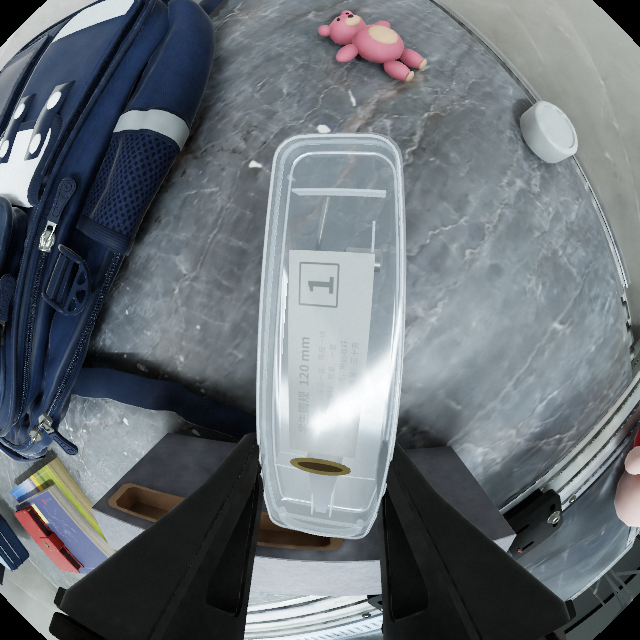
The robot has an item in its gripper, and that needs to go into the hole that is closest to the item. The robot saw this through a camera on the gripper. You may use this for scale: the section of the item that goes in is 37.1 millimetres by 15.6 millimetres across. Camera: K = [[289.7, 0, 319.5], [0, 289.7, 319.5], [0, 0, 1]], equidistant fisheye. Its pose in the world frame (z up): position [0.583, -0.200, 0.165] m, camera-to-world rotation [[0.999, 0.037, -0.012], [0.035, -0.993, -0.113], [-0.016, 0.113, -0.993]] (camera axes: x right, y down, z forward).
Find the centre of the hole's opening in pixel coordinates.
[286, 530]
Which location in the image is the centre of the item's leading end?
[319, 532]
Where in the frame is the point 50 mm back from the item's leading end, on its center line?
[324, 453]
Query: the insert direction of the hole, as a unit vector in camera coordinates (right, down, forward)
[-0.04, 0.99, 0.11]
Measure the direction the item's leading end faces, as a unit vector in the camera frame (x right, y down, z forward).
[-0.04, 0.96, 0.27]
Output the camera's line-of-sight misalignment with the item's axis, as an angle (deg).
32°
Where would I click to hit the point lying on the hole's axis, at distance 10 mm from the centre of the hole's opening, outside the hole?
[286, 515]
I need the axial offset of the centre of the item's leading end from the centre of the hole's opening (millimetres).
0.5 mm
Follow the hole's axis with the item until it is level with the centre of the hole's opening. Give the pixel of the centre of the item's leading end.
[319, 533]
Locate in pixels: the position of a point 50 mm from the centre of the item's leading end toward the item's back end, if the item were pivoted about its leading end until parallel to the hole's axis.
[324, 440]
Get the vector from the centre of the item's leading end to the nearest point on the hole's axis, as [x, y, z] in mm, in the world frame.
[-14.3, 0.0, -0.9]
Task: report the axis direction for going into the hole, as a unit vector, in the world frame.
[0.00, -1.00, 0.00]
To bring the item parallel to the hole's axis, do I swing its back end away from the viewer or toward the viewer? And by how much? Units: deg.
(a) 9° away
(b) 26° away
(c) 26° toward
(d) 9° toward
a
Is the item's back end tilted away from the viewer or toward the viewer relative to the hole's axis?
toward
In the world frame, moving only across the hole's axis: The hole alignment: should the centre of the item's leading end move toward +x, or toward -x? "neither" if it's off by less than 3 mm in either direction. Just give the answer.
-x
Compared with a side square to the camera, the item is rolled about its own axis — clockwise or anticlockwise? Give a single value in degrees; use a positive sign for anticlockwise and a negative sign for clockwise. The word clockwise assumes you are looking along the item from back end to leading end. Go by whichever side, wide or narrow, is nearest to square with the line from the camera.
-8
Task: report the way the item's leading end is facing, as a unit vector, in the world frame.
[0.00, -0.99, -0.16]
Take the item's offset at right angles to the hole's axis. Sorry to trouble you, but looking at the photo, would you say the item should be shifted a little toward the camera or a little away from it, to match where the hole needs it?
away
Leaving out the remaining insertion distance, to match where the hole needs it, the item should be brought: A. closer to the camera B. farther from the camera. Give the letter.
B
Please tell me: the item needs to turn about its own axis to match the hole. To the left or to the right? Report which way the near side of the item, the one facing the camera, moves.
right
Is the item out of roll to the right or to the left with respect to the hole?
left
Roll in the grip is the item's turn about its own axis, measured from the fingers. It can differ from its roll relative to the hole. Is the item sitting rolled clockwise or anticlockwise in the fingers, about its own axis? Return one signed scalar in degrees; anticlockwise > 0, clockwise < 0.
-10
